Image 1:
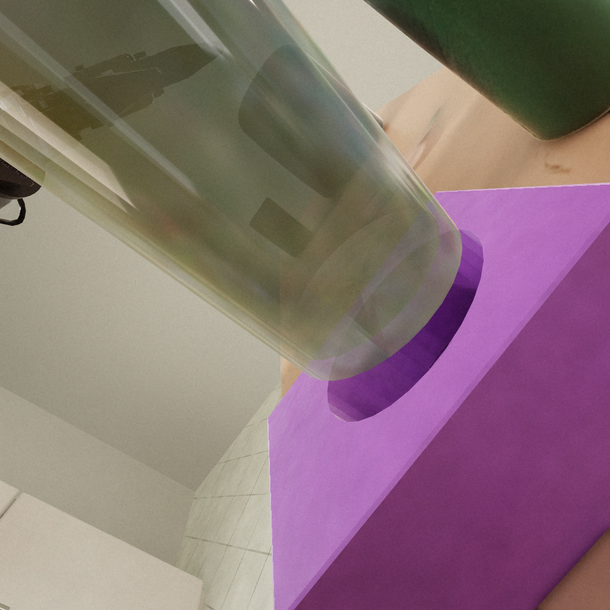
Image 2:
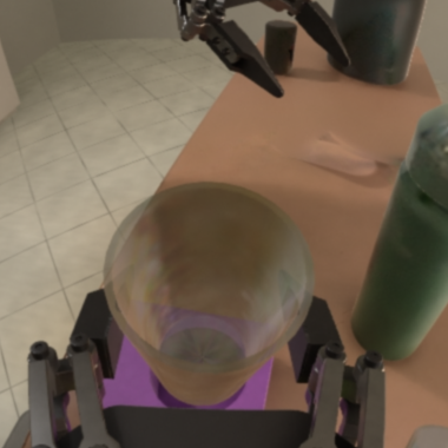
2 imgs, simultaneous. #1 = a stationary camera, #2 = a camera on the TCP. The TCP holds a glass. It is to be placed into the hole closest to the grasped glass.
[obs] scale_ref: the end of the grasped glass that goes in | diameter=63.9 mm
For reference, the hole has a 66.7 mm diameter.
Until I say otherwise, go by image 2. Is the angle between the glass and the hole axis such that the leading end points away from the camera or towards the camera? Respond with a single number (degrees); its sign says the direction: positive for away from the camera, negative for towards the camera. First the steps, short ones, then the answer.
Leading end at (202, 359)
50 mm back along its center line: (203, 337)
If it were straight, that would be at (197, 318)
The difference has a component of 18.6 px towards the camera
At about 1.59 px/mm, that's 18.6 / 1.59 = 11.7 mm
Its back end leans asin(11.7 / 50) = 14° that way, so its leading end points away from the camera
=> 14

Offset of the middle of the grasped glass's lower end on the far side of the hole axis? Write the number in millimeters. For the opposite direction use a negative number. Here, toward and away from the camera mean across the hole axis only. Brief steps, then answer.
Image 2: leading end at (202, 359), hole at (198, 369)
Image 1: leading end at (369, 291), hole at (394, 321)
Let g be the gap along the axis, d the offset away from image 2's camera, and s the offset to the right in image 2
s ≈ 3.6 mm
In image 2 it looks 6.5 mm out along the axis: 0.42 g + 0.91 d - 0.01 s = 6.5
In image 1 it looks 11.3 mm out along the axis: 0.92 g + 0.36 d + 0.12 s = 11.3
Solving: g = 11.0 mm, d = 2.1 mm
=> 2.1

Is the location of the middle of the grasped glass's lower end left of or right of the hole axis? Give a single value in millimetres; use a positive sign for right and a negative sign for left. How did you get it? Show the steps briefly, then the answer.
Leading end at (202, 359), hole at (198, 369)
Gap along the axis ≈ 11.0 mm
Pushed straight in, it lands at (203, 366)
Its miss has a component of 5.4 px right
Scale that way ≈ 1.48 px/mm
Offset = 5.4 / 1.48 = 3.6 mm
=> 3.6

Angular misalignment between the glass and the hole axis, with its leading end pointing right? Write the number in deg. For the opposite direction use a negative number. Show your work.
Leading end at (202, 359)
50 mm back along its center line: (203, 337)
If it were straight, that would be at (197, 318)
The difference has a component of 4.1 px right
At about 1.85 px/mm, that's 4.1 / 1.85 = 2.2 mm
Its back end leans asin(2.2 / 50) = 3° that way, so its leading end points left
=> -3
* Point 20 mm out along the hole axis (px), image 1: (342, 283)
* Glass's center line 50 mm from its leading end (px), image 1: (245, 173)
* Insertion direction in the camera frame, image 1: [0.81, 0.55, 0.21]
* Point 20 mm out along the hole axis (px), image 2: (196, 356)
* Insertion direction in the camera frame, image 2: [0.03, 0.56, 0.83]
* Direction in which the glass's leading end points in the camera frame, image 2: [-0.05, 0.36, 0.93]
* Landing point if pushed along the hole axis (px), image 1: (396, 311)
